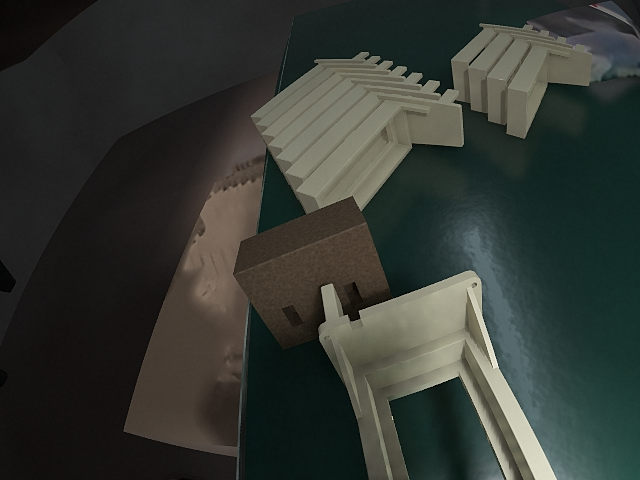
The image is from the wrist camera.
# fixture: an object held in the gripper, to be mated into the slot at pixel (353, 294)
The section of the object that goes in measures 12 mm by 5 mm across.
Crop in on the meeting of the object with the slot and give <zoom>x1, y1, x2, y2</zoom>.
<zoom>240, 230, 420, 410</zoom>
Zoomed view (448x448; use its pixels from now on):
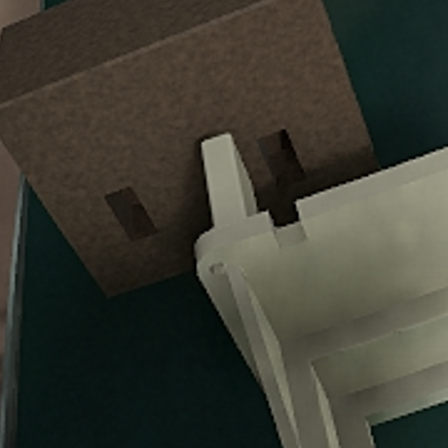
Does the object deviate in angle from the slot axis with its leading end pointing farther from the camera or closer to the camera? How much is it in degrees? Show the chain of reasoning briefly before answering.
If it were straight, the object would be seen about 38° from end-on
It's seen about 40° from end-on
Its back end leans 40 - 38 = 2° farther from the camera, so its leading end points closer to the camera
So: Closer, 2 degrees
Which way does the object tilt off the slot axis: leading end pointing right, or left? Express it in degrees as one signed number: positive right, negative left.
1
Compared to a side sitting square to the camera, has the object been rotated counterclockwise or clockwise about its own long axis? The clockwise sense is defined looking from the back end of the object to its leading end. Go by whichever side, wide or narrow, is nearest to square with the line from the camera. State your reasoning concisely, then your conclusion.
Across its leading end, its midline runs from (211, 167) to (241, 157)
Square to the camera, that would run from (211, 165) to (241, 159)
So it's rolled about 10° counterclockwise
So: Counterclockwise
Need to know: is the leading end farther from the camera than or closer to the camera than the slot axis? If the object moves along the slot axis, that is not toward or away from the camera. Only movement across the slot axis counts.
Closer
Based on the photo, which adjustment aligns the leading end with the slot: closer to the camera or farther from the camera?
Farther
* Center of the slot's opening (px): (281, 159)
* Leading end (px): (226, 162)
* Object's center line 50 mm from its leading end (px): (276, 425)
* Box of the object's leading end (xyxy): [199, 130, 252, 192]
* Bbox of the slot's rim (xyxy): [255, 128, 306, 189]
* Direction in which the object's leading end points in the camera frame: [-0.09, -0.50, 0.86]
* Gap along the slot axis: 9.9 mm
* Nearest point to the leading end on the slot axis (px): (292, 194)
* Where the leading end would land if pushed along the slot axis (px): (219, 127)
